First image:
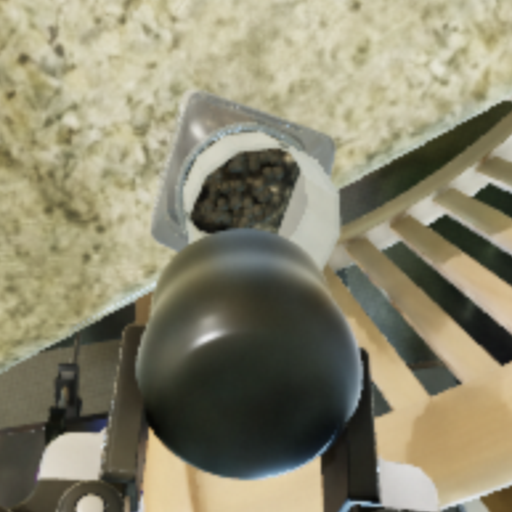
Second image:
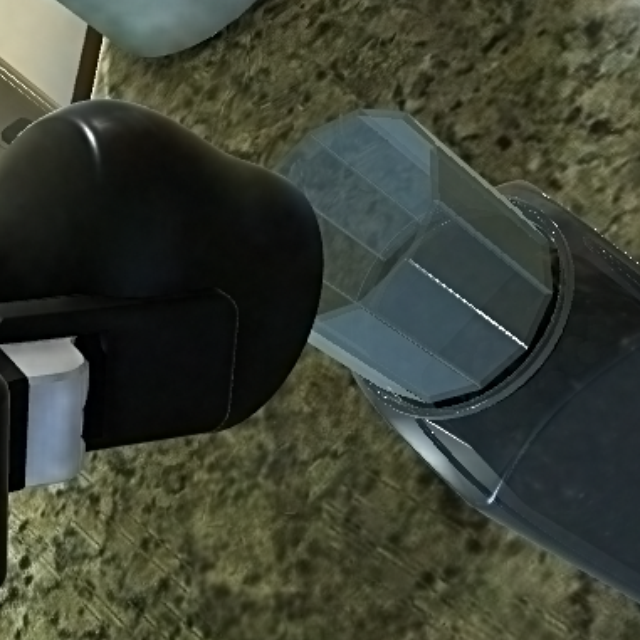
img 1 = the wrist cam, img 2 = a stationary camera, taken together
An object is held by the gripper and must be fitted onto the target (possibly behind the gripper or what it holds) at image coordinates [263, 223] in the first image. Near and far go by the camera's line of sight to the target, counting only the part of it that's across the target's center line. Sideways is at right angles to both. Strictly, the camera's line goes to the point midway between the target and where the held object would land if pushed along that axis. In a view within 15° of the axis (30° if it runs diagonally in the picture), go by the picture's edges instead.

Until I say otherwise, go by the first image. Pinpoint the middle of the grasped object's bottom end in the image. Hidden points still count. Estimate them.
[241, 312]
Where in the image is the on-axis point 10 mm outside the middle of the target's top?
[269, 232]
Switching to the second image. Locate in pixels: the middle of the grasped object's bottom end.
[221, 300]
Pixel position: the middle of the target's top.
[333, 214]
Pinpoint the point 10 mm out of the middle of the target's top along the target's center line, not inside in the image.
[297, 188]
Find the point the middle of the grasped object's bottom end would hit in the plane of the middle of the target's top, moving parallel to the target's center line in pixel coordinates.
[248, 317]
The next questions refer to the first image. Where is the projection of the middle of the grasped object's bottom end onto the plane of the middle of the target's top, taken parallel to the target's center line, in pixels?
[238, 303]
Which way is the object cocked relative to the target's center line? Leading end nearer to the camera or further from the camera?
nearer
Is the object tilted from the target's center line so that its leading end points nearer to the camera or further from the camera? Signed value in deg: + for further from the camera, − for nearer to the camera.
-8
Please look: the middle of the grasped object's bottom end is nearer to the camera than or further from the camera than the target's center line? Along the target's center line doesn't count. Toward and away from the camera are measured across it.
further
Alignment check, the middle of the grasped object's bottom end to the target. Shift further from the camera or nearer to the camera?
nearer
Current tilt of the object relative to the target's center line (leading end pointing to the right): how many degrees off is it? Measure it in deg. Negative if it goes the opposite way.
6
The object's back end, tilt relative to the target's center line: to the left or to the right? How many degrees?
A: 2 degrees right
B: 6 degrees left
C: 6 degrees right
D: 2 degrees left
B
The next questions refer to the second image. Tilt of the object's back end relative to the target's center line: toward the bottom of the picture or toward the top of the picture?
down
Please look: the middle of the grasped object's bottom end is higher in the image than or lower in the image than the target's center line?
lower
